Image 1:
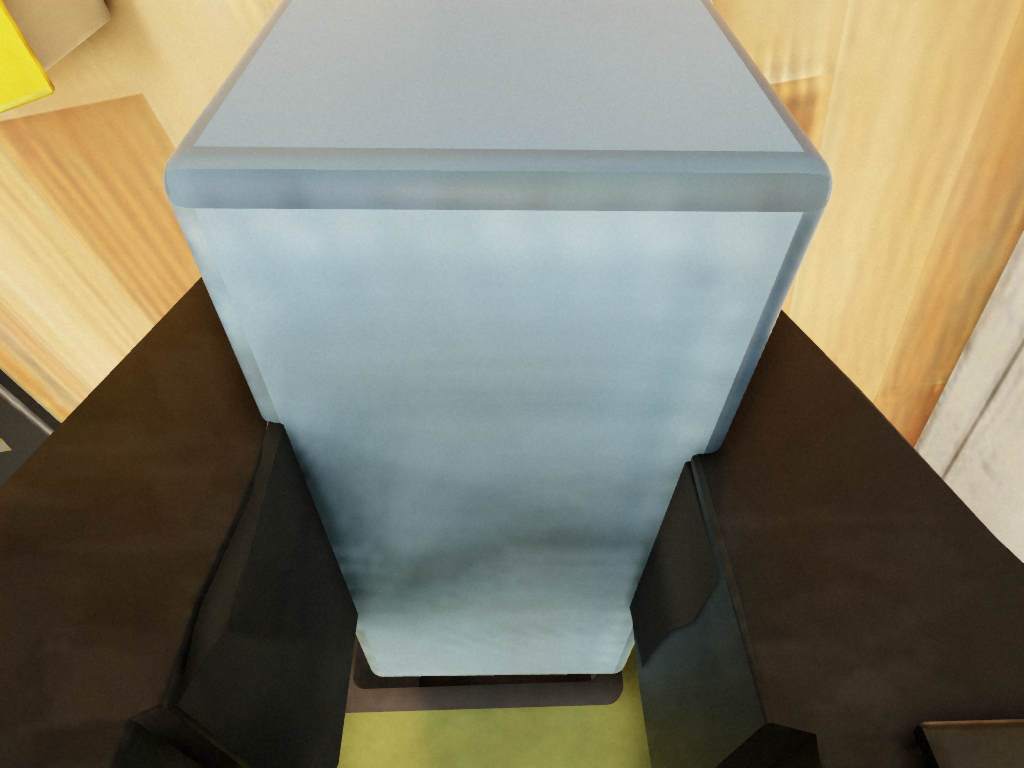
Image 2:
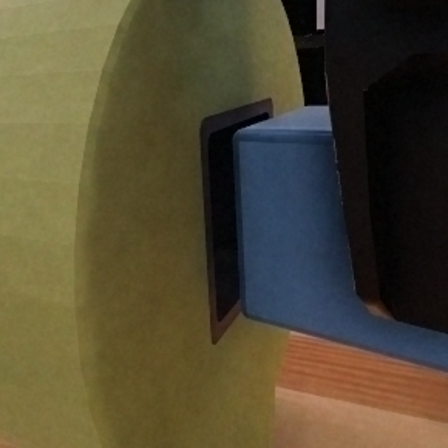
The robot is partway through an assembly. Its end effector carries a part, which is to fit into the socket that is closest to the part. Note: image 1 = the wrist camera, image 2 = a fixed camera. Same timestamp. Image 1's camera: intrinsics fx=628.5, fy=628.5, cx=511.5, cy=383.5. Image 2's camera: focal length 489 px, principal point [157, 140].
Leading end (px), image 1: [498, 559]
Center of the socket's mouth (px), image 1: [478, 565]
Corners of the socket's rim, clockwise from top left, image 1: [385, 476], [581, 465], [601, 681], [350, 689]
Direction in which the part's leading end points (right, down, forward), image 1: [-0.02, 0.68, 0.73]
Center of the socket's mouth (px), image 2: [246, 205]
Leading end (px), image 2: [272, 201]
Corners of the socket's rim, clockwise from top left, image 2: [207, 134], [269, 110], [274, 256], [217, 326]
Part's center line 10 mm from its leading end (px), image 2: [334, 208]
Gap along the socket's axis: 5.9 mm
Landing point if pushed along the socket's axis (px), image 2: [239, 198]
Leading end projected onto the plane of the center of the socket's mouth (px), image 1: [502, 579]

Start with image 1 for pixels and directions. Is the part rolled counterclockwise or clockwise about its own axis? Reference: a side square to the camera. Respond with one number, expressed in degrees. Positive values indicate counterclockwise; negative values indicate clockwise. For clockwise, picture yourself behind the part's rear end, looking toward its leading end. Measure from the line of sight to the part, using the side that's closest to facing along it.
1.1

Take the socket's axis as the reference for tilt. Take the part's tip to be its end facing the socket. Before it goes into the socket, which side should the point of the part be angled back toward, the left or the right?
It should be angled back toward the right.

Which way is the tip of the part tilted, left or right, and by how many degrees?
Left, 6.3 degrees

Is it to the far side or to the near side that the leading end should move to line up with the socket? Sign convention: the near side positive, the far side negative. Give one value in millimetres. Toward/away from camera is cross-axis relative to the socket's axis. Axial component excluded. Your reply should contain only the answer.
-3.0

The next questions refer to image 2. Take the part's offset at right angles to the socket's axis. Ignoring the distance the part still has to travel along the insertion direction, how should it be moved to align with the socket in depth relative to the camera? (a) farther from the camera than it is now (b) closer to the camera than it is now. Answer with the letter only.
a

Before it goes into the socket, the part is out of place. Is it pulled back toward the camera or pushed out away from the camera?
Pulled back
